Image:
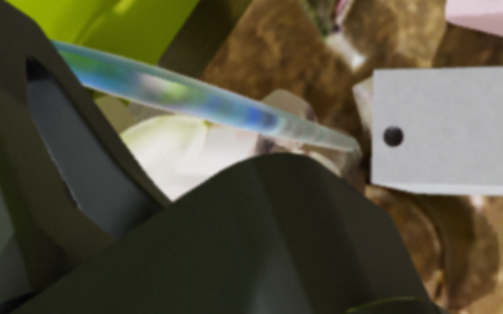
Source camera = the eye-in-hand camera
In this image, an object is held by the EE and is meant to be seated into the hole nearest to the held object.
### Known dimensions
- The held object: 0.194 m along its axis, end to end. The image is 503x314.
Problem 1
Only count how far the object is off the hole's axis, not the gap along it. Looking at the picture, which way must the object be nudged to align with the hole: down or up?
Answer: Up
